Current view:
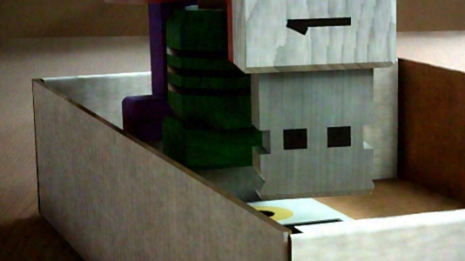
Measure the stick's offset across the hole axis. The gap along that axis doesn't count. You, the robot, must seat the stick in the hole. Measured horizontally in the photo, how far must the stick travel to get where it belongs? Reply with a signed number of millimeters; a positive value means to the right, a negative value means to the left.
-8 mm
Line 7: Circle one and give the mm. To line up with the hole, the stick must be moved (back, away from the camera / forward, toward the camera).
Back, away from the camera, 2 mm
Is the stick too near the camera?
Yes
